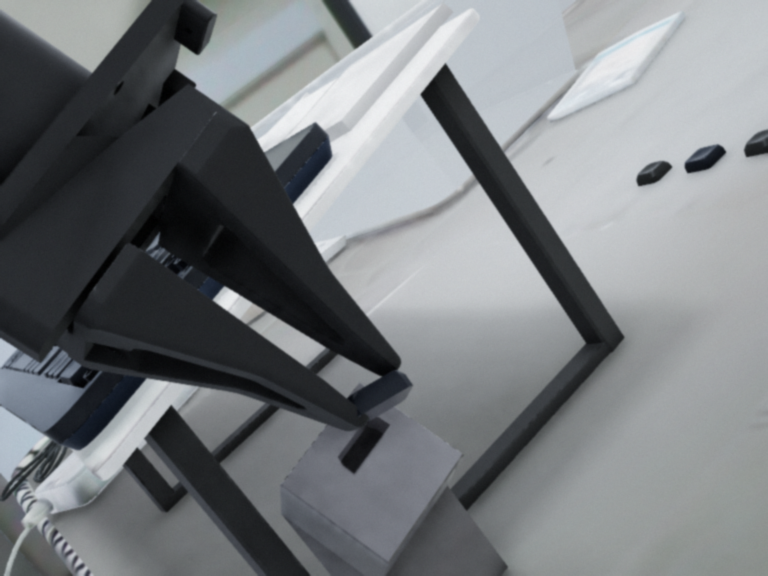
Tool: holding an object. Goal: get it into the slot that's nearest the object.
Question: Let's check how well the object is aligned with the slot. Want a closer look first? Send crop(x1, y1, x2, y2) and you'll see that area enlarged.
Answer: crop(280, 350, 470, 540)
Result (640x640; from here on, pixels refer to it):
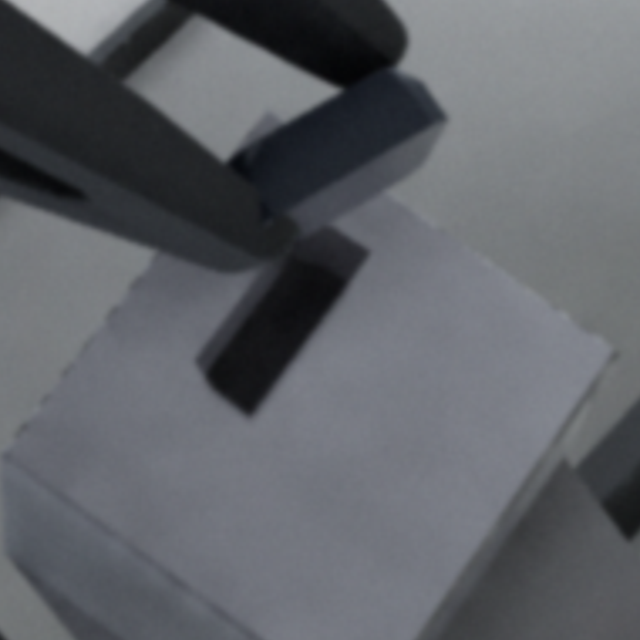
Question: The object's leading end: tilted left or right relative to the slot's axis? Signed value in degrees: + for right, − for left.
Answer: -2.7
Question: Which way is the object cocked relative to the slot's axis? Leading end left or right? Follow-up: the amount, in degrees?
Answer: Left, 2.7°
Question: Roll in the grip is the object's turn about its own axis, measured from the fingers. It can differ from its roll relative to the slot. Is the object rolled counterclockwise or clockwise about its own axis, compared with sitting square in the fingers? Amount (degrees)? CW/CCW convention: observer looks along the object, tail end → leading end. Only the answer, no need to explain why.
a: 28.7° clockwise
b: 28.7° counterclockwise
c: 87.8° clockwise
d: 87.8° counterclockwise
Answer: a
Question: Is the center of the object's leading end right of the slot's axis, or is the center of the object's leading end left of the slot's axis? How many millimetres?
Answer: 0 mm
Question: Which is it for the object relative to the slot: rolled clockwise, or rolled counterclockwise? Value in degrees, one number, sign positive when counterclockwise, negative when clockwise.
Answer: -22.7
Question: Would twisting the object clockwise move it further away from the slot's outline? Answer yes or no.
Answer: Yes
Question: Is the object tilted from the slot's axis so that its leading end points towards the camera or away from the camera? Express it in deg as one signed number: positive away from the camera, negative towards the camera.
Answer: 5.9
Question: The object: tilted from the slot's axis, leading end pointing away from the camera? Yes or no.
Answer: Yes
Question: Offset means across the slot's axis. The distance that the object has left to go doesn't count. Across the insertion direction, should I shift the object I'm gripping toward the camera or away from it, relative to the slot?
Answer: I should shift it toward the camera.
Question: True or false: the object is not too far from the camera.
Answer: False
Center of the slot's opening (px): (279, 311)
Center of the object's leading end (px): (309, 192)
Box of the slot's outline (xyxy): [200, 222, 369, 417]
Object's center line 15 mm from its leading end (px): (328, 148)
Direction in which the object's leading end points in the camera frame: [-0.11, 0.34, 0.93]
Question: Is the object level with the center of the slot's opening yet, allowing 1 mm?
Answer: No
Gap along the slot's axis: 27 mm
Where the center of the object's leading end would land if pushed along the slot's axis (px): (287, 293)
